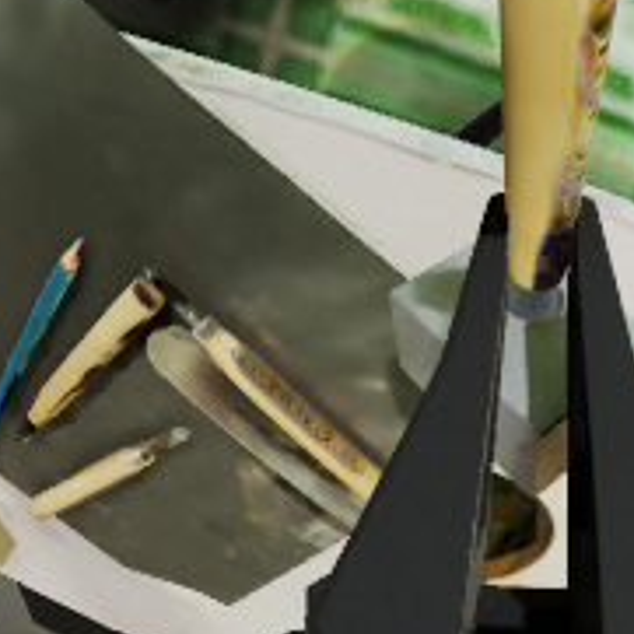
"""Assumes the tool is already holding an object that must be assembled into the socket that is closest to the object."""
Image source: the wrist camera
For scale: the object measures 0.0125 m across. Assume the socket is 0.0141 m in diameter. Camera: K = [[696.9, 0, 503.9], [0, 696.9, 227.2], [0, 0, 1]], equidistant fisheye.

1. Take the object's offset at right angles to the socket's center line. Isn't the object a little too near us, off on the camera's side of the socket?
Yes

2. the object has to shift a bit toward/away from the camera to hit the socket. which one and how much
away, 3 mm

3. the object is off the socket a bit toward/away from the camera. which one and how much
toward, 3 mm

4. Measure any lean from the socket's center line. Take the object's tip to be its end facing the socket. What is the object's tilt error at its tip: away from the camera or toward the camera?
The tip is off by 24° away from the camera.

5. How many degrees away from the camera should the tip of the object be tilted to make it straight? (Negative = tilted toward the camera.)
-24°

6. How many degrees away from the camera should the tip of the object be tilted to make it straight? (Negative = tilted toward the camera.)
-24°
